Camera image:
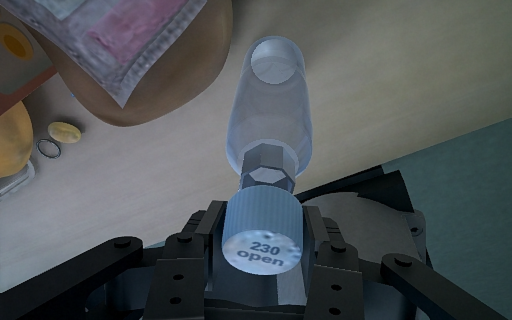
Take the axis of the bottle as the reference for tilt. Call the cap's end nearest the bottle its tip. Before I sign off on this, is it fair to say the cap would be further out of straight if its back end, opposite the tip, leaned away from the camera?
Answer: Yes
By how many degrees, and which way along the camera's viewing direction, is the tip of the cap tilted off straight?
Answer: 6° toward the camera
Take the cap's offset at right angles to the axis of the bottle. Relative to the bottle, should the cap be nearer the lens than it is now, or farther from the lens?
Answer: Farther
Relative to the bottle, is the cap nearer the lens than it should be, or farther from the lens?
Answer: Nearer
